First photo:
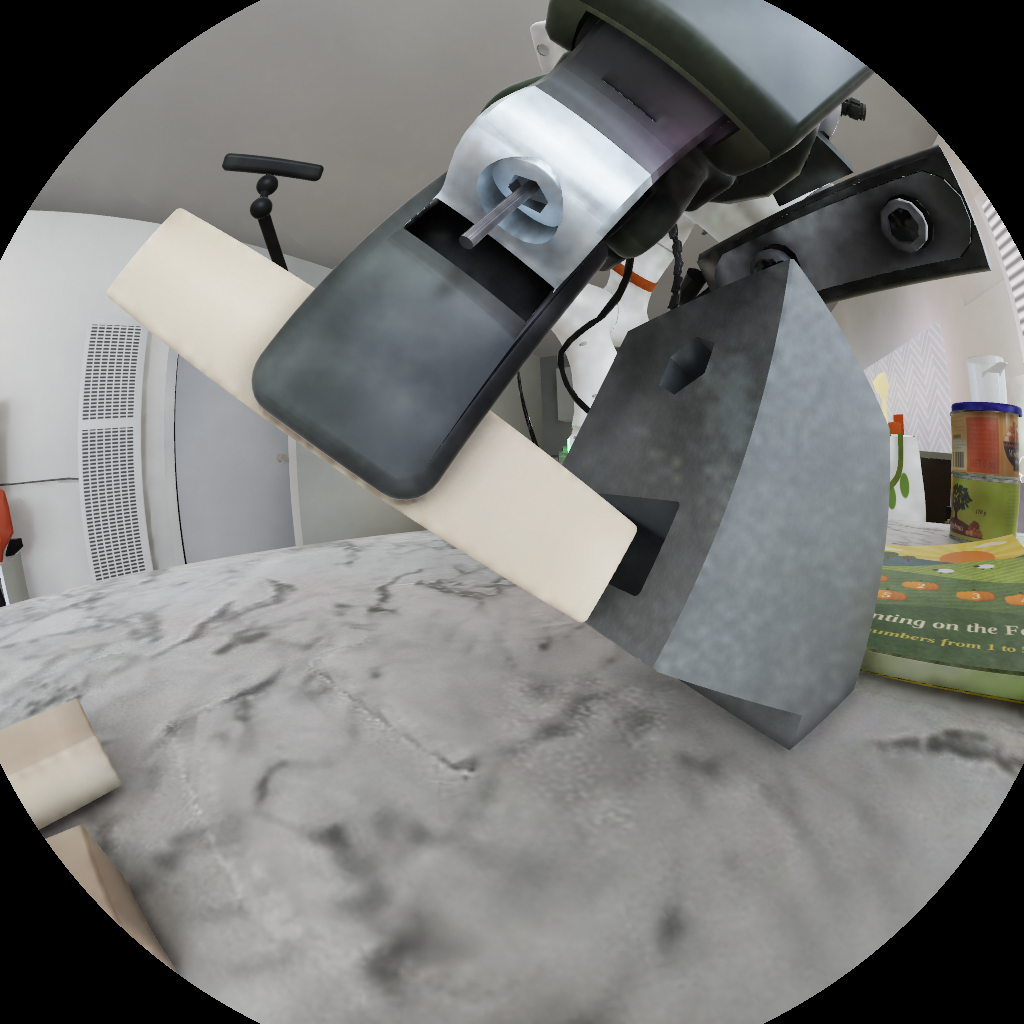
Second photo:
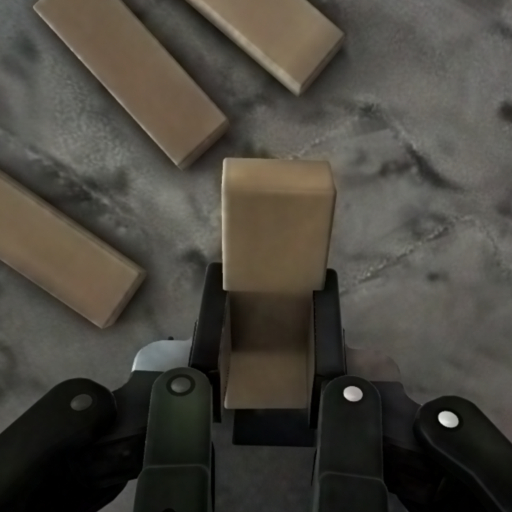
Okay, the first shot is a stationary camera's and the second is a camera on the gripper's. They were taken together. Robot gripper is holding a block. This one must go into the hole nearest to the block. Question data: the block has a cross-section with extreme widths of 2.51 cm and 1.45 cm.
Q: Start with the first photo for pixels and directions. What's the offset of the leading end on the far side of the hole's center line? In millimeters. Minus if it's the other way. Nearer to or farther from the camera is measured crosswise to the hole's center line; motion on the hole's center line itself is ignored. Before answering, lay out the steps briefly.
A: The first photo: leading end at [568, 560], hole at [612, 536]
The second photo: leading end at [265, 390], hole at [276, 426]
Let g be the gap along the axis, d the offset away from the first photo's camera, and s the offset downward in the first photo
s ≈ 6.9 mm
In the first photo it looks 3.8 mm out along the axis: 0.83 g + 0.55 d - 0.03 s = 3.8
In the second photo it looks -3.9 mm across the axis (right is positive): 1.0 d + 0.04 s = -3.9
Solving: g = 7.6 mm, d = -4.2 mm
Final answer: -4.2
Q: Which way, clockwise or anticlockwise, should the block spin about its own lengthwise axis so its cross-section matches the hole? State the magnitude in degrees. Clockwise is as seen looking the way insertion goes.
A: 3° clockwise
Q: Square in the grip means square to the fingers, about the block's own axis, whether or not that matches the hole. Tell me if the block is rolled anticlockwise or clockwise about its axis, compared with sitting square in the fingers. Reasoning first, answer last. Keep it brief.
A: Across its leading end, its midline runs from [544, 601] to [591, 520]
Square in the fingers, that would run from [543, 600] to [593, 521]
So it's rolled about 4° anticlockwise
Final answer: Anticlockwise
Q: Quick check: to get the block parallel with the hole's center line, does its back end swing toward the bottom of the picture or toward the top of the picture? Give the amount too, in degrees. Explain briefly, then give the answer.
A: Leading end at [568, 560]
50 mm back along its center line: [284, 365]
If it were straight, that would be at [263, 397]
The difference has a component of 38.3 px toward the top of the picture
At about 7.54 px/mm, that's 38.3 / 7.54 = 5.1 mm
Its back end leans asin(5.1 / 50) = 6° that way, so its leading end points toward the bottom of the picture
Final answer: 6° down
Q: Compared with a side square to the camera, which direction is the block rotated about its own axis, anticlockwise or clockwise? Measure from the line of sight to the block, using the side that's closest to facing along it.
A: Anticlockwise
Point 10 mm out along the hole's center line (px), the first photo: [567, 509]
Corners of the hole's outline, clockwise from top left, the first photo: [593, 492], [681, 501], [637, 597], [559, 560]
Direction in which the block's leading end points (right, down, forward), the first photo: [0.78, 0.54, 0.32]
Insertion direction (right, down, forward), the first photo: [0.83, 0.45, 0.33]
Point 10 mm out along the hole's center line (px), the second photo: [277, 402]
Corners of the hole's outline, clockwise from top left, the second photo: [235, 406], [317, 409], [320, 447], [231, 444]
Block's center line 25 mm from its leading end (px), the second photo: [269, 333]
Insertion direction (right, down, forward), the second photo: [-0.05, 0.82, 0.56]
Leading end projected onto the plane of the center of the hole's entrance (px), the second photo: [265, 408]
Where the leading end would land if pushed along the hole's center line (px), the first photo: [604, 579]
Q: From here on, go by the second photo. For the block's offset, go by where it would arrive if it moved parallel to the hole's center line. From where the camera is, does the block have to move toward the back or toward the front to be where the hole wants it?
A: front
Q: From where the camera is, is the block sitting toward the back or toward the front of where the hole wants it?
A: back
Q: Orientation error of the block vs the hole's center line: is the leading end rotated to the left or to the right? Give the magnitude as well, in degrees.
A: 0°
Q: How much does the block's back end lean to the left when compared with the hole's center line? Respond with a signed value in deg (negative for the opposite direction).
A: 0
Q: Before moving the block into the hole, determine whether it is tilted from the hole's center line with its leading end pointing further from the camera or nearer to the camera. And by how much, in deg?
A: 6° further
